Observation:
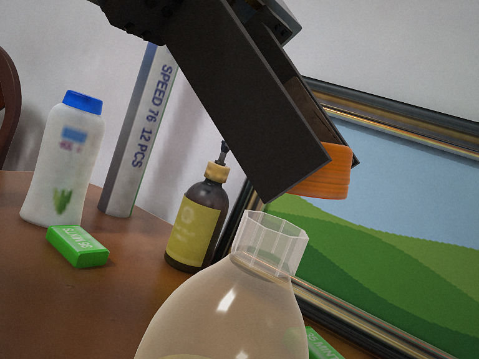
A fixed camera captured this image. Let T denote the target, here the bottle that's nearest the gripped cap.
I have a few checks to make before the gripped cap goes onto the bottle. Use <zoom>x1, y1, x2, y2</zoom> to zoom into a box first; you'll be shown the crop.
<zoom>240, 110, 400, 270</zoom>
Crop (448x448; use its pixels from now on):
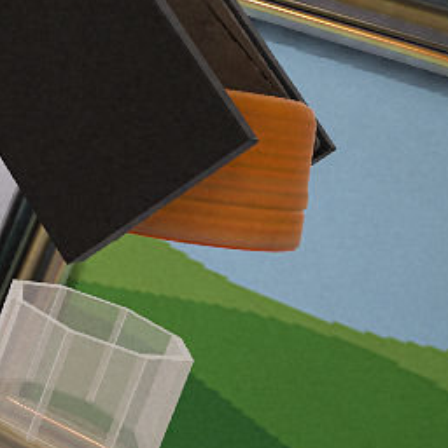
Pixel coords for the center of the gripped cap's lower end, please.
(177,229)
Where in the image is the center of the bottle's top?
(100,318)
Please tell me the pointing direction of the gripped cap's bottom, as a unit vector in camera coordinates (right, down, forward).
[-0.14, 0.99, 0.09]
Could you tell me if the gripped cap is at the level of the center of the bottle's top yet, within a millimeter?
no
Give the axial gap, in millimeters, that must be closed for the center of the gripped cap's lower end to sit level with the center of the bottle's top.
14.4 mm
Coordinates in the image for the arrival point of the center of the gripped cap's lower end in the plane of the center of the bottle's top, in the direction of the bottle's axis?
(139,326)
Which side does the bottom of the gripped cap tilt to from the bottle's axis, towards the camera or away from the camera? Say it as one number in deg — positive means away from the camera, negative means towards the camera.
-0.8
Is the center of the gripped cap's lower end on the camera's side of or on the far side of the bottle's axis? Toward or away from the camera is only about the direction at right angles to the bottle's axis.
far side
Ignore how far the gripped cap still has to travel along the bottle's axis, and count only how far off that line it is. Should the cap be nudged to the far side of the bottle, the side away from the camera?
No
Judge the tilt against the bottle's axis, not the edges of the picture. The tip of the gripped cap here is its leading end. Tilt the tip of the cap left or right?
Left
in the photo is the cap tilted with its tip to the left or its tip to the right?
right
